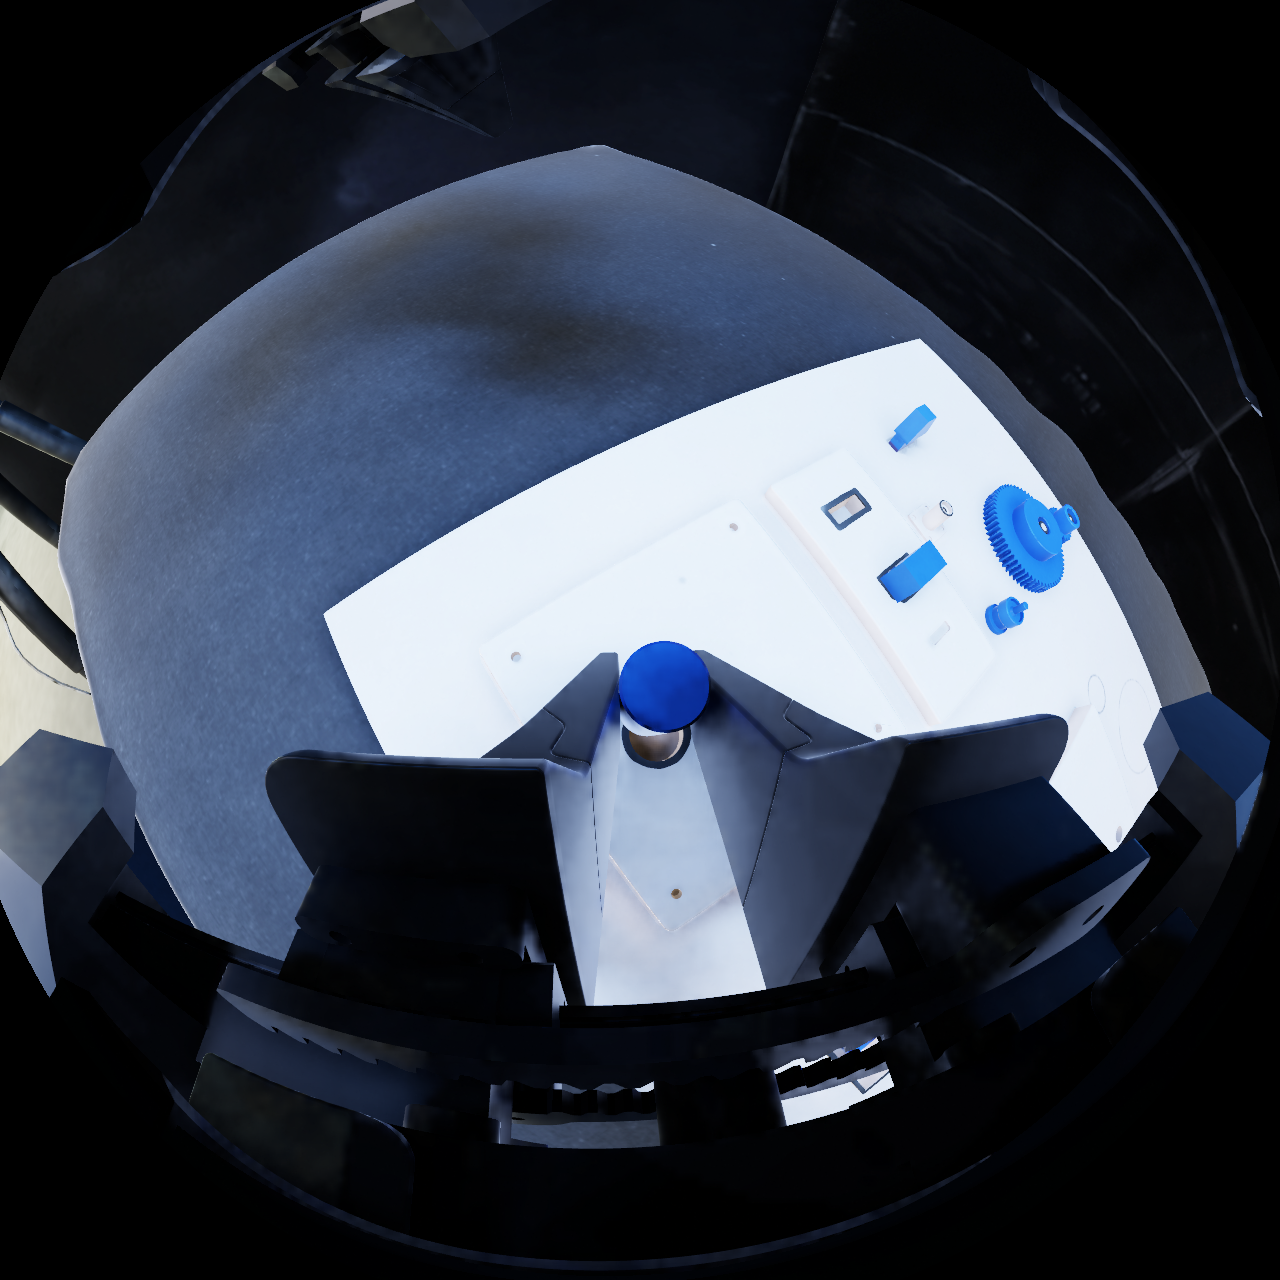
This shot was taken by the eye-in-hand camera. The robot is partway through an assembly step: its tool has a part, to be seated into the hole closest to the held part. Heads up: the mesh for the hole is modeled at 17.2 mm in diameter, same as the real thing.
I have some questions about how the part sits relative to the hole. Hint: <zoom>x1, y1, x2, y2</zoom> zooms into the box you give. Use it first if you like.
<zoom>560, 600, 740, 780</zoom>
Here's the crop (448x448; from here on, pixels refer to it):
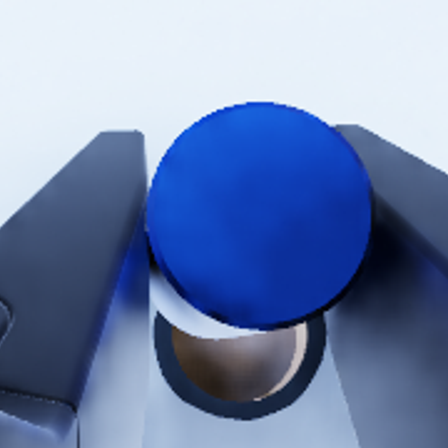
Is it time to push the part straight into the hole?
Not yet. Tilt the part's back end 3 deg to the right and 4 deg toward the top of the picture, pivoting on its leading end. Move the part 5.0 mm to the right and 6.1 mm toward the bottom of the picture. Then slide it straight in.
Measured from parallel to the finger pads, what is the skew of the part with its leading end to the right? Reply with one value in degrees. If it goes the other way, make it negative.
1
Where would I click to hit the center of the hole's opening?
[240, 333]
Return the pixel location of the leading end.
[216, 266]
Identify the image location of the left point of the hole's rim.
[171, 333]
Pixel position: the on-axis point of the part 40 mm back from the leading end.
[248, 227]
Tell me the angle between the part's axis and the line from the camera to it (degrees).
6 deg
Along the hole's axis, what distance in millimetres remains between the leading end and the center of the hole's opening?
Can't tell exactly when looking along the axis: roughly 14 to 30 mm. A side view would help.
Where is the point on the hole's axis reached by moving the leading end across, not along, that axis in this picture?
[261, 321]
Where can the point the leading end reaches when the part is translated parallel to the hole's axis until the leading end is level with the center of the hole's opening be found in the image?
[200, 285]
